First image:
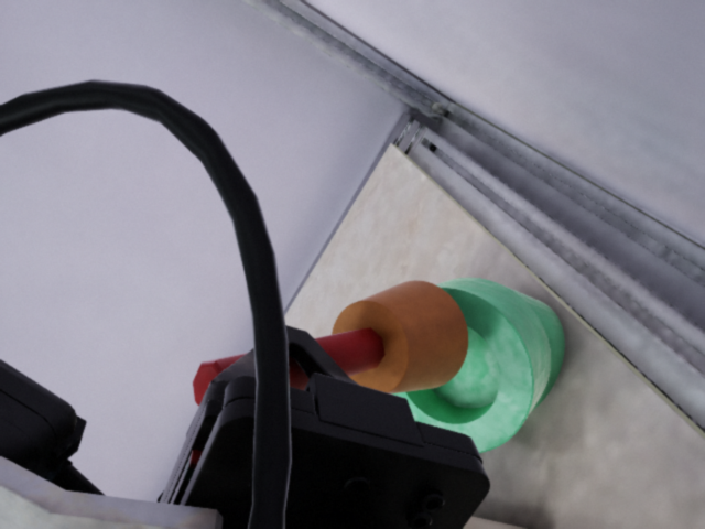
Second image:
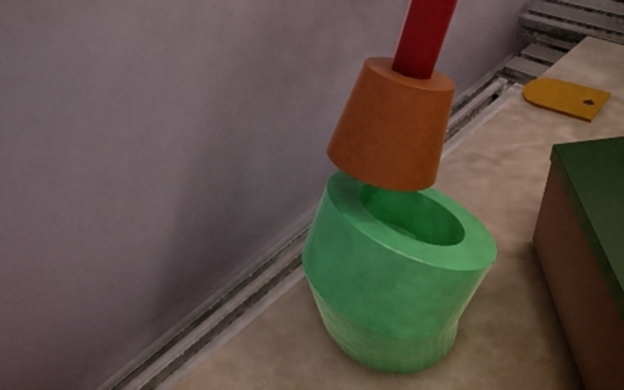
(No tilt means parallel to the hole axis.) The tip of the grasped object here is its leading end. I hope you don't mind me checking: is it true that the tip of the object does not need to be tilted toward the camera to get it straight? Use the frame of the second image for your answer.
No
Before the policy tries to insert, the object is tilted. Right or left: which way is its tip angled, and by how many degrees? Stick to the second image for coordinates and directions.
Right, 4.3 degrees
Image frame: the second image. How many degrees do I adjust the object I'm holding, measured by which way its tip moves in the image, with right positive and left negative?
-4.3°
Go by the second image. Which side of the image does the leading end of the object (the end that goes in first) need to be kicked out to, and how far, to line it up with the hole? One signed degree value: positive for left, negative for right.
4.3°
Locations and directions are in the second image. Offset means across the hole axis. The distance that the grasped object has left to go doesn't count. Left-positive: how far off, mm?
27.9 mm
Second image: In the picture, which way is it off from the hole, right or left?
left
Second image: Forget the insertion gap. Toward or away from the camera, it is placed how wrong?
Too much toward the camera
